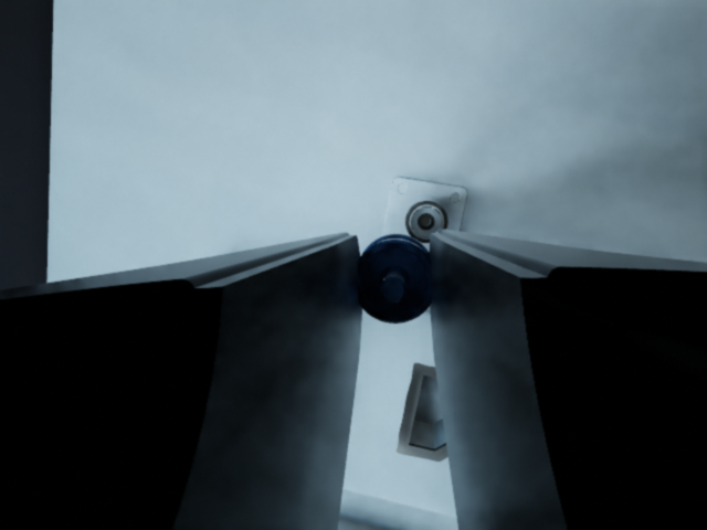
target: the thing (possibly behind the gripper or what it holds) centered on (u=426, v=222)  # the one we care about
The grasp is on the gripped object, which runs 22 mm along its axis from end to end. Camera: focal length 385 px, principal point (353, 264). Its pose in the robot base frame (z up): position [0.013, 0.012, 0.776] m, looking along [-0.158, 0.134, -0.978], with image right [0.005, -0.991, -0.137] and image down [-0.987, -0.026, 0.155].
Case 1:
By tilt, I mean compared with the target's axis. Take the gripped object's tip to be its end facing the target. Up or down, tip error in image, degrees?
Down 3°
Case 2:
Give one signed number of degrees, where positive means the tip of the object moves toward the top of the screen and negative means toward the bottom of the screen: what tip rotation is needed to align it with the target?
3
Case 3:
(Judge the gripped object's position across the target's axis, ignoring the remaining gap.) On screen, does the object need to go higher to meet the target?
Yes
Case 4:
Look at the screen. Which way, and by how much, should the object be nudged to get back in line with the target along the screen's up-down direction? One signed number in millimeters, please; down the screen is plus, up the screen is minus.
-8.6 mm
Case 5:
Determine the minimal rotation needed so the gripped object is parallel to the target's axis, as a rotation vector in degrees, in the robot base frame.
[-1, -3, 0]
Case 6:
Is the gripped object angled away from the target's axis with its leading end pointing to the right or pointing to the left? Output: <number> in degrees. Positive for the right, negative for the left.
-1
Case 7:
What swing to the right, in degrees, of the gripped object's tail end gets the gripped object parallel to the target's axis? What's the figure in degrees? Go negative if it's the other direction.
-1
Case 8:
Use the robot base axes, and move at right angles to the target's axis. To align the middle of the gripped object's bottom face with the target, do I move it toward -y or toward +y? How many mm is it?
5.7 mm -y
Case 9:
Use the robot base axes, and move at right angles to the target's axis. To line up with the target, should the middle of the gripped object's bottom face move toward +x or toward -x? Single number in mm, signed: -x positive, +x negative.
-8.6
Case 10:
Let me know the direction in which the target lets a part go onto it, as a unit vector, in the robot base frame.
[0.00, 0.00, -1.00]
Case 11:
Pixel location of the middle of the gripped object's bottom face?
(396, 270)
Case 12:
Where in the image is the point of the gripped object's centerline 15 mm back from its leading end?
(394, 282)
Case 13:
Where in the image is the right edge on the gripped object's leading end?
(433, 271)
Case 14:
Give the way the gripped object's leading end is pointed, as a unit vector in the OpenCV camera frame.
[0.13, -0.10, 0.99]
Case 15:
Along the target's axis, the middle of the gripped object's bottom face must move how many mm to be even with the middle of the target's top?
Unclear when looking along the axis: roughly 4 to 15 mm. A side view would settle it.
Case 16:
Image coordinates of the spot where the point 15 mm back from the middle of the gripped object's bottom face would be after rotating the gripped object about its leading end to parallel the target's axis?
(393, 288)
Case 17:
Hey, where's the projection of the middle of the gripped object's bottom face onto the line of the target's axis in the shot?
(428, 224)
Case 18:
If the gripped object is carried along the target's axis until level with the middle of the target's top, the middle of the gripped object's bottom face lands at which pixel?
(397, 264)
